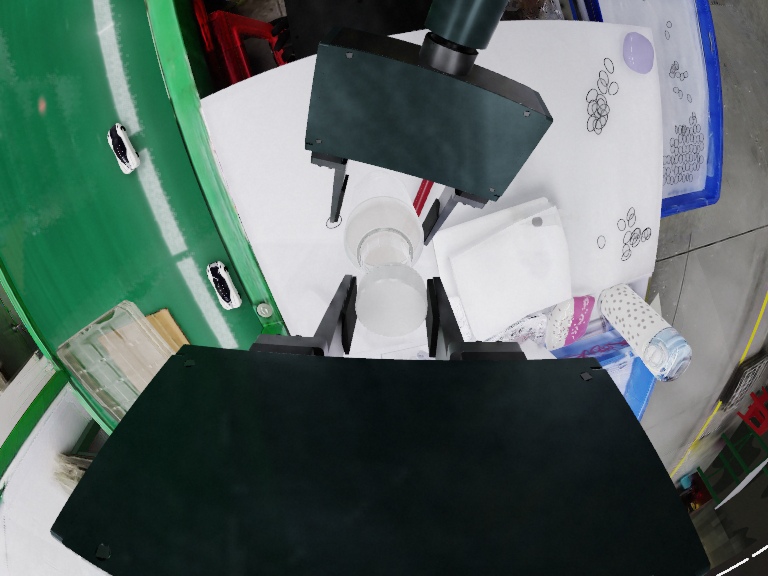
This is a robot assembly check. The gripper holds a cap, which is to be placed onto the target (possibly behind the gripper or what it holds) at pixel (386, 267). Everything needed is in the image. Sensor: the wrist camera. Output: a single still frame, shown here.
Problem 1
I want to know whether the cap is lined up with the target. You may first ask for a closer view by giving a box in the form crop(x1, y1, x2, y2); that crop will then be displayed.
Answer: crop(360, 230, 480, 350)
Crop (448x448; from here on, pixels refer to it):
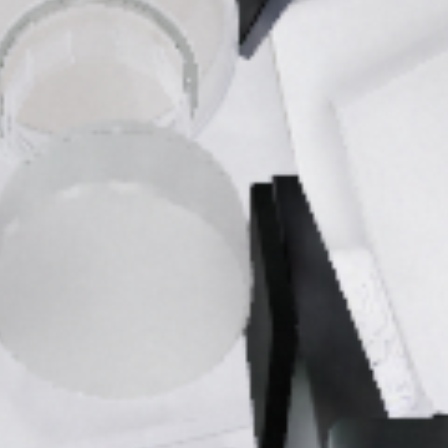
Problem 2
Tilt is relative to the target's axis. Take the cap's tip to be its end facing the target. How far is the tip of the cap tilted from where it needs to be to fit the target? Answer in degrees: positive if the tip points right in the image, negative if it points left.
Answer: +5°
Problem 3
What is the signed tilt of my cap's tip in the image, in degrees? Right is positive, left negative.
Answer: 5°
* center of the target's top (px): (98, 141)
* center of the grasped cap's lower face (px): (120, 229)
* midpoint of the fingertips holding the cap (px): (119, 245)
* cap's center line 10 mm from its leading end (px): (118, 266)
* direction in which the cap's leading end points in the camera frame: [0.05, -0.54, 0.84]
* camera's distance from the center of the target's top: 22.2 cm
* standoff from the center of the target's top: 31 mm
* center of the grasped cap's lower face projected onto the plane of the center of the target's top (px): (110, 140)
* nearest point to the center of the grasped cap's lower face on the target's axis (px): (106, 229)
